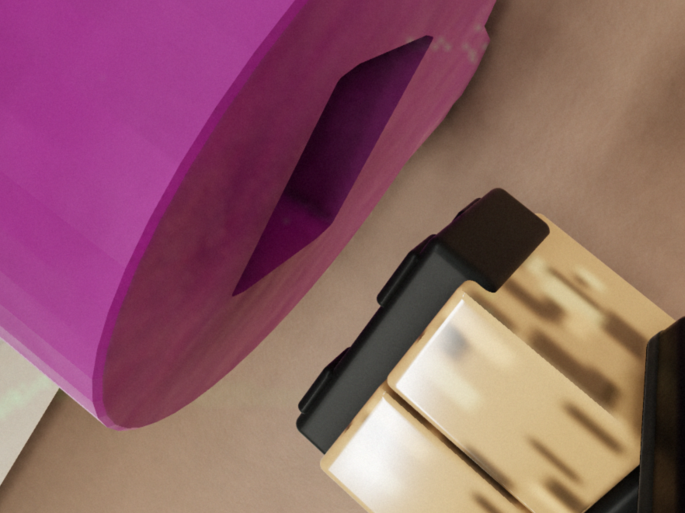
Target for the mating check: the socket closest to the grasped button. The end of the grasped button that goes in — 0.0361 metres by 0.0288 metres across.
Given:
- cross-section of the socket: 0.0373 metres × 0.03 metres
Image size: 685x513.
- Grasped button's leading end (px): [387, 300]
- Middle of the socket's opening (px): [334, 164]
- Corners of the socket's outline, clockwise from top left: [342, 70], [437, 30], [329, 229], [227, 303]
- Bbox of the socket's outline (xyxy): [227, 30, 437, 303]
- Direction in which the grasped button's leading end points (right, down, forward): [-0.74, -0.64, 0.20]
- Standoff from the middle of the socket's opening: 17.0 mm
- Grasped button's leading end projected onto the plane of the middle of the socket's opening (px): [286, 225]
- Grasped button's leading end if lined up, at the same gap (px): [435, 236]
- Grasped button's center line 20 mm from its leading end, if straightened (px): [513, 392]
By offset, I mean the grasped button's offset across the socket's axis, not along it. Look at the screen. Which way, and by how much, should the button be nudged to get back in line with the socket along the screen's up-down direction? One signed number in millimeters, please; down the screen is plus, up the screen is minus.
-10.6 mm
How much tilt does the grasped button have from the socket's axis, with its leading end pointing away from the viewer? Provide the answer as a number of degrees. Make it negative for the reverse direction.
0.0
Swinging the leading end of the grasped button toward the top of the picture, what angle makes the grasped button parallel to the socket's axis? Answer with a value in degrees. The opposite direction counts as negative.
-4.3
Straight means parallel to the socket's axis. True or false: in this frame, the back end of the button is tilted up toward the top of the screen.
False
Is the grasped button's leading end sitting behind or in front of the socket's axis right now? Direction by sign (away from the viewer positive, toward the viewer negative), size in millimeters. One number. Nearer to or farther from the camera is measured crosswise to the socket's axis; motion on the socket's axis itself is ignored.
-1.7
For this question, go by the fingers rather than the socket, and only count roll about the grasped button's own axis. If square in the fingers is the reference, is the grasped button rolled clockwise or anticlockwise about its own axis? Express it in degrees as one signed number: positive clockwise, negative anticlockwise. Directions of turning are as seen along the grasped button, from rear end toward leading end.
0.7
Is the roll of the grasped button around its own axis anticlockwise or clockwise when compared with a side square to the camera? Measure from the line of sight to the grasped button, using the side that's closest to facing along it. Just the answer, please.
Anticlockwise
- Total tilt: 4.3 degrees
